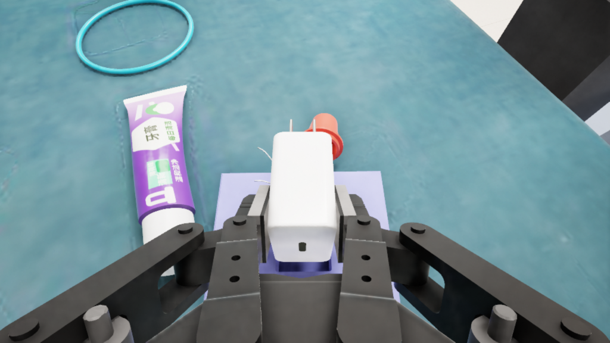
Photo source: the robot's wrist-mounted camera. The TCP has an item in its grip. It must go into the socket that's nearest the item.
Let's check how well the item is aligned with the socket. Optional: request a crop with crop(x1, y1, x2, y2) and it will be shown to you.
crop(200, 110, 370, 280)
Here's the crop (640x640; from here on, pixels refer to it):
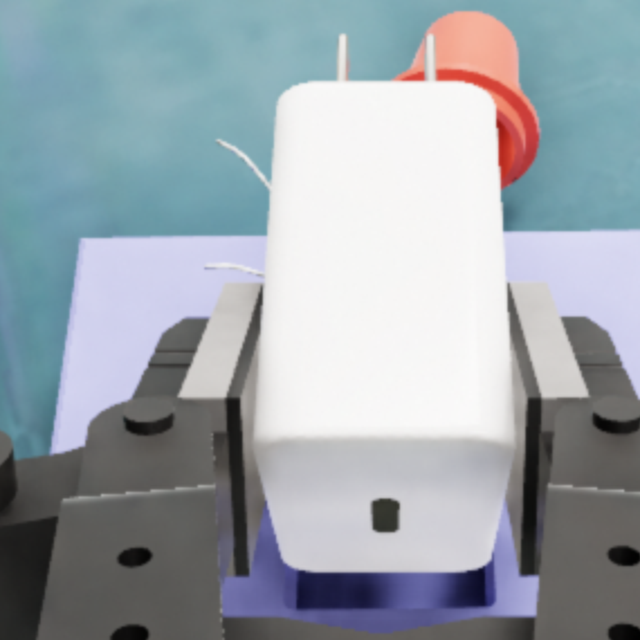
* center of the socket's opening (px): (388, 437)
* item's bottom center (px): (387, 411)
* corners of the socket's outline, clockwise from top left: (294, 290), (479, 287), (496, 607), (283, 610)
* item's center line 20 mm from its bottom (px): (386, 352)
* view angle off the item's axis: 24 deg
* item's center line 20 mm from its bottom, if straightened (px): (384, 361)
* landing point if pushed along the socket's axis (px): (387, 421)

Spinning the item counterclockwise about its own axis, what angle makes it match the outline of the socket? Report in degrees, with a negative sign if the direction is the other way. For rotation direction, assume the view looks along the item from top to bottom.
1

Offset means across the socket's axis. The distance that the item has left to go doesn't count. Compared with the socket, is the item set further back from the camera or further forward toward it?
Further back

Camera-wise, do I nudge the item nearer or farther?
nearer

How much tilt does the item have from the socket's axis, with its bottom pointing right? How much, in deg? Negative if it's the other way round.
-1

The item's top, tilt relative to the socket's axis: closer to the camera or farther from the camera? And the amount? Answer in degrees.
4 deg farther

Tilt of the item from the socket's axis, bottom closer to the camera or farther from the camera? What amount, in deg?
4 deg closer
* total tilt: 4 deg
